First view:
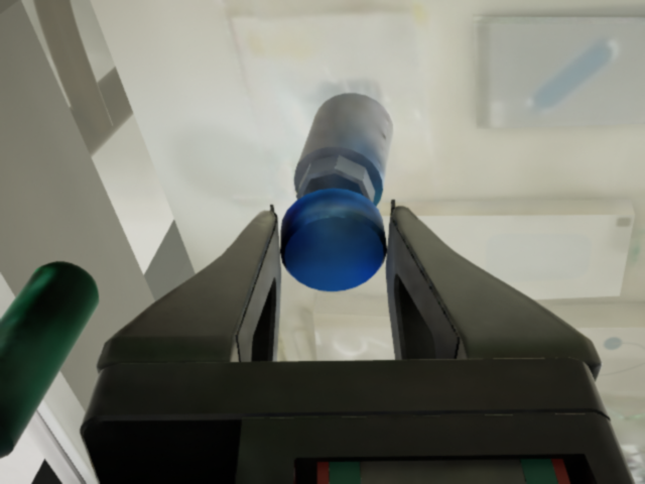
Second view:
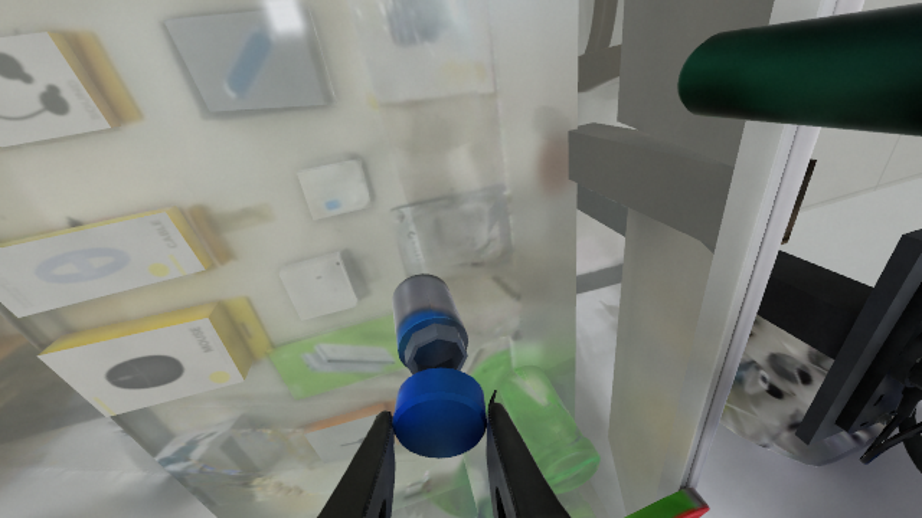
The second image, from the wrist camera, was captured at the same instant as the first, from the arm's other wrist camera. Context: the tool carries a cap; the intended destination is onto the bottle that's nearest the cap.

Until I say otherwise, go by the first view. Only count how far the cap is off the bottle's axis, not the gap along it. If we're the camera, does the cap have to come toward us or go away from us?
away from us
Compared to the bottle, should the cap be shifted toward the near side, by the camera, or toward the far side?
Toward the far side, 2.0 mm.
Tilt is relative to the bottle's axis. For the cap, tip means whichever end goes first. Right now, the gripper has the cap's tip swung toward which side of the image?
Left
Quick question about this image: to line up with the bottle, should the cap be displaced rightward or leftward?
It should be displaced leftward.
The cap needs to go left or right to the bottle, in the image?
Left
